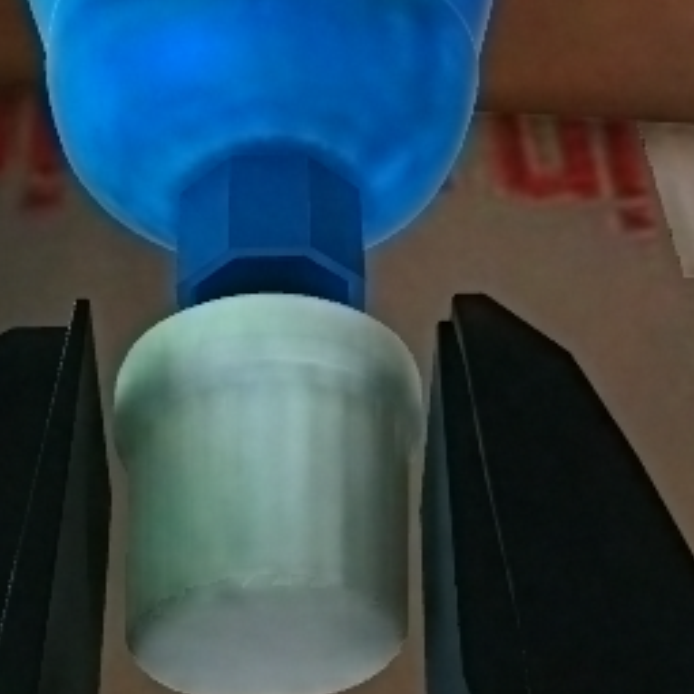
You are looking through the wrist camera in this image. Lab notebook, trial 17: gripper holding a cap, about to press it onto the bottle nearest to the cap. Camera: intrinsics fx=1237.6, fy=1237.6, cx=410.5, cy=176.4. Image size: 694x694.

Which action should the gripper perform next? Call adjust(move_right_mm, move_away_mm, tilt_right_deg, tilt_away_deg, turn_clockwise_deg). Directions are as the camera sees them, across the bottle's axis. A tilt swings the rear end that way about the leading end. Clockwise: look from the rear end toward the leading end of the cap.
adjust(0.3, 12.5, 0, 3, 0)
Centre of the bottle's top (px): x=272, y=306
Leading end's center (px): x=270, y=383
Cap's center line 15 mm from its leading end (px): x=269, y=540
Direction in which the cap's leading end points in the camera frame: [-0.08, -0.70, 0.71]
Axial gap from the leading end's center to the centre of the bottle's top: 17.8 mm
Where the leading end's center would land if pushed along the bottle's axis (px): x=269, y=227
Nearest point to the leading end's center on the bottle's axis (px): x=273, y=458
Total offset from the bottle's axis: 12.5 mm
